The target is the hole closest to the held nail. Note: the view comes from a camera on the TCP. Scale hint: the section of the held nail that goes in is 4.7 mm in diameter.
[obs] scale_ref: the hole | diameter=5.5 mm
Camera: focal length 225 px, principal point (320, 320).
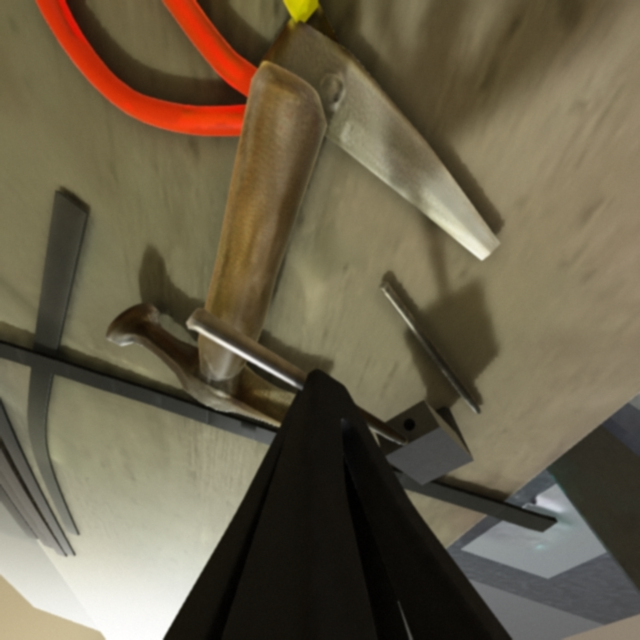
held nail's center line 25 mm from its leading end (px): (371, 421)
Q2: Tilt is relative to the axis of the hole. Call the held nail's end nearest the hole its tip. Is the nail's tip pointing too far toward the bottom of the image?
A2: No
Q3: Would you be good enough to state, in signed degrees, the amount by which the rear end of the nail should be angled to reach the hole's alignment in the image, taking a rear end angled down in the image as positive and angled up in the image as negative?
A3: -4°
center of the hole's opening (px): (409, 424)
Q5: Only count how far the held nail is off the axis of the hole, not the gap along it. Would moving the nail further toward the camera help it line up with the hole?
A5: No
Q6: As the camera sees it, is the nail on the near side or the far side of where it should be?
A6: the near side
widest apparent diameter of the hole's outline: 12 px
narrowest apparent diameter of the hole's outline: 12 px
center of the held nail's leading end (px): (403, 440)
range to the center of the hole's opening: 11.7 cm
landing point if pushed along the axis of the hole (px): (405, 441)
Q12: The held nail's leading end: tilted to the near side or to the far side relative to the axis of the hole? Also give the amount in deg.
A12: 5 degrees to the far side
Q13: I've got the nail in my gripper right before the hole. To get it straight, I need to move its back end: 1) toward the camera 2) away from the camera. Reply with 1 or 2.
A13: 2
